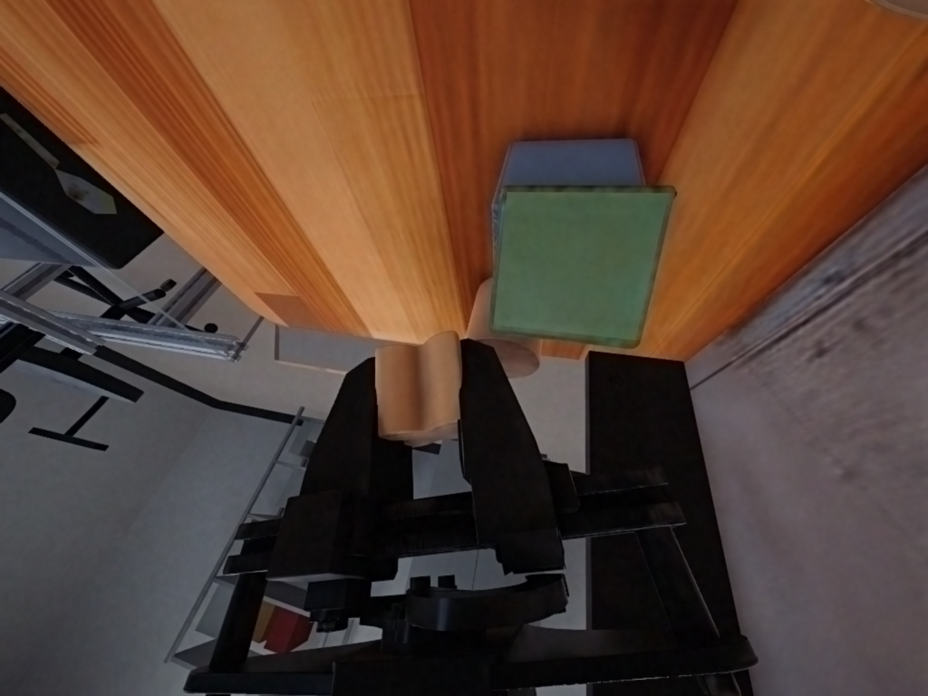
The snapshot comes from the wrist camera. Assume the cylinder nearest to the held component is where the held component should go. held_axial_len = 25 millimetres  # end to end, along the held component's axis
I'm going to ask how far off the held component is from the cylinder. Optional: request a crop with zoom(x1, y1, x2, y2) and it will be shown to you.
zoom(220, 110, 640, 530)
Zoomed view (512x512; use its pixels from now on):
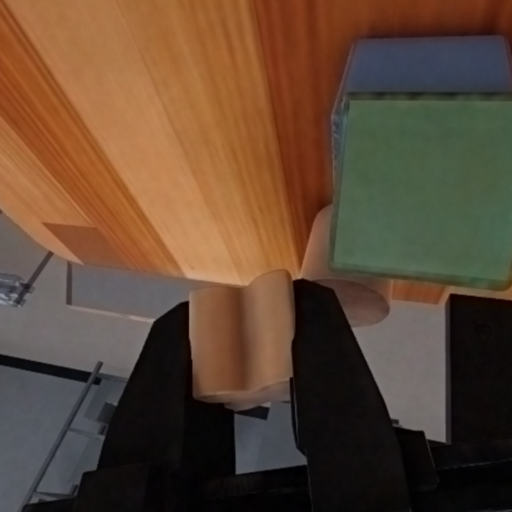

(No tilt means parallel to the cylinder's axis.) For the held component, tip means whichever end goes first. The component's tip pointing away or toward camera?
toward

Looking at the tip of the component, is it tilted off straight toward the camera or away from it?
Toward

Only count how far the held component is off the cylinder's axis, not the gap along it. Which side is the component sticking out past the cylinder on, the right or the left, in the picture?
left

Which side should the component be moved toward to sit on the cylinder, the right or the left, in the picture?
right

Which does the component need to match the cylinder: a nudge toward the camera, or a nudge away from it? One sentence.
It needs a nudge away from the camera.

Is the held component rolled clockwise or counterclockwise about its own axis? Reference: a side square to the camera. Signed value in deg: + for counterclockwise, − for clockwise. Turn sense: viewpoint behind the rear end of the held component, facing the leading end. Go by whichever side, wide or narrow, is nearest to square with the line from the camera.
17.5

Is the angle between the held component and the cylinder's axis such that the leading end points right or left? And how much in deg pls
left, 19.8 deg

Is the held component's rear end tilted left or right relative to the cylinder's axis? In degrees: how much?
right, 19.8 deg
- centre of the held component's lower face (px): (253, 299)
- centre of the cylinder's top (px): (341, 305)
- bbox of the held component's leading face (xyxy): [186, 266, 309, 324]
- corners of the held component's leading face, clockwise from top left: (186, 289), (287, 266), (309, 307), (228, 324)
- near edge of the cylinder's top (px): (352, 280)
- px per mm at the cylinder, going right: 3.3
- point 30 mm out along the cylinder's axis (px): (323, 404)
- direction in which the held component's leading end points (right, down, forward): [-0.12, -0.88, 0.45]
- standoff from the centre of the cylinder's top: 11 mm
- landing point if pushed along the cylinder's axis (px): (264, 266)
